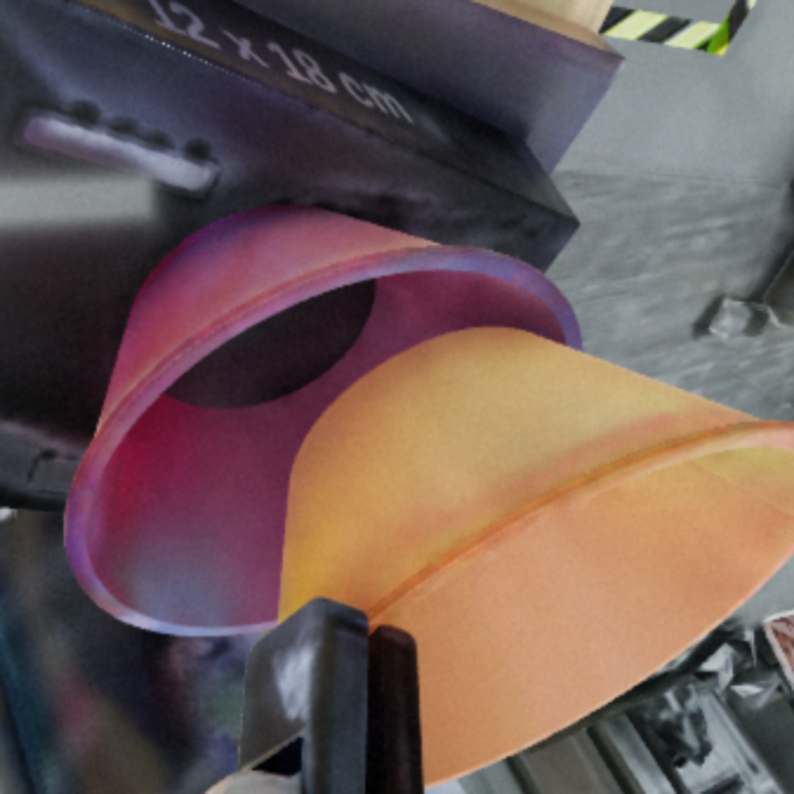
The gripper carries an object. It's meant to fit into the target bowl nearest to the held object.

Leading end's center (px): (422, 431)
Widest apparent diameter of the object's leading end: 293 px
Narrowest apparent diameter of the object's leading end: 151 px
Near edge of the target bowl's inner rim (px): (242, 329)
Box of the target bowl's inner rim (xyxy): [88, 270, 564, 625]
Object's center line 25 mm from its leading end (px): (477, 520)
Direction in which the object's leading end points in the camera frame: [-0.42, -0.75, 0.51]
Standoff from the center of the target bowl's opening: 1.1 mm
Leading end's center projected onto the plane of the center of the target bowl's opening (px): (419, 428)
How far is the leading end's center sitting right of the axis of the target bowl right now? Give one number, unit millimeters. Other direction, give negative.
+19.7
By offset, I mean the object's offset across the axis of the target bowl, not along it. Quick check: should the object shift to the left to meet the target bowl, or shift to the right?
It should shift to the left.
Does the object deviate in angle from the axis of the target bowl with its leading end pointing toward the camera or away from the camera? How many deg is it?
1° toward
